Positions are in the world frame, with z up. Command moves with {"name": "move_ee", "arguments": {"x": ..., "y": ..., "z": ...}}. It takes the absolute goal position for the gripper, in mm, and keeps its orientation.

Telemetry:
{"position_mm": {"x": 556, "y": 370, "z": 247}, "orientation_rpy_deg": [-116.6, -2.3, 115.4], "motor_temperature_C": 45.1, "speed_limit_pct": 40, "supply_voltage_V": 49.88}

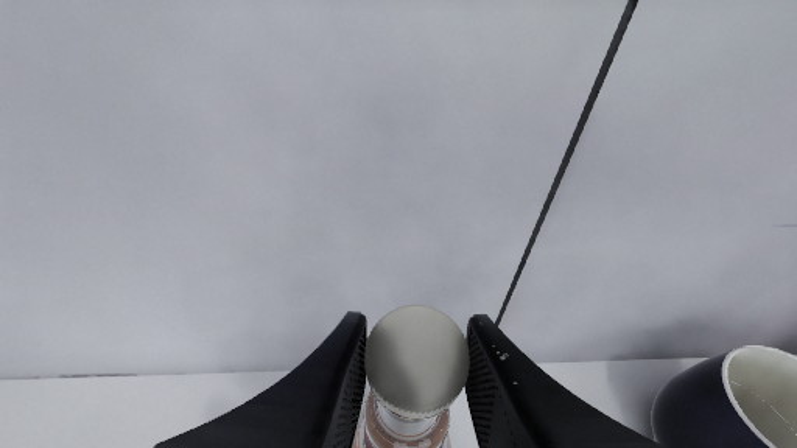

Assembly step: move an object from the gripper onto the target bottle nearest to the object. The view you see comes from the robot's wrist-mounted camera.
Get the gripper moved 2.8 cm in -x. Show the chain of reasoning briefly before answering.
Now at {"x": 556, "y": 370, "z": 247}
Move by {"x": -28, "y": 0, "z": 0}
x: 556 - 28 = 528
y: 370 + 0 = 370
z: 247 + 0 = 247
=> {"name": "move_ee", "arguments": {"x": 528, "y": 370, "z": 247}}

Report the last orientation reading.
[-116.6, -2.3, 115.4]
